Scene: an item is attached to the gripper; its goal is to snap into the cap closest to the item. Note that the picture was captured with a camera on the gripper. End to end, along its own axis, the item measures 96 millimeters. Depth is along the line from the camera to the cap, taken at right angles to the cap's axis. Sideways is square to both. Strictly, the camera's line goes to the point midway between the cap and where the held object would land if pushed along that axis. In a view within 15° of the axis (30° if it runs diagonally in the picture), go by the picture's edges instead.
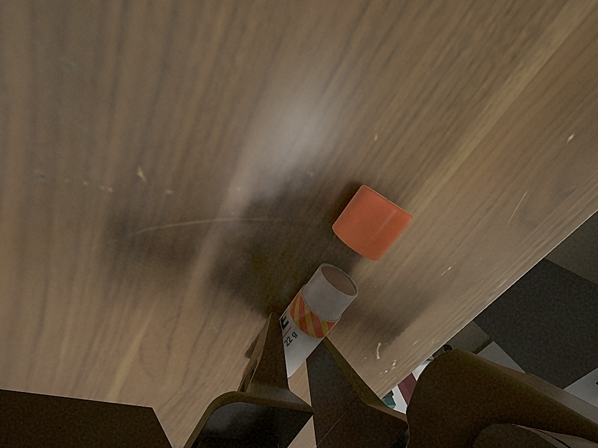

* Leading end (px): [339, 278]
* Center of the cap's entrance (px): [355, 242]
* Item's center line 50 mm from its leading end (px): [293, 337]
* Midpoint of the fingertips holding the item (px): [288, 324]
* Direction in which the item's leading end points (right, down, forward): [0.50, -0.80, -0.32]
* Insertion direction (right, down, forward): [0.51, -0.80, -0.32]
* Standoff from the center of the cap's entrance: 23.1 mm
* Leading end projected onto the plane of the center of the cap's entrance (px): [365, 246]
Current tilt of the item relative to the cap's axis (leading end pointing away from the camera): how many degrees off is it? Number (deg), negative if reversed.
0
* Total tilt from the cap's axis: 1 degree
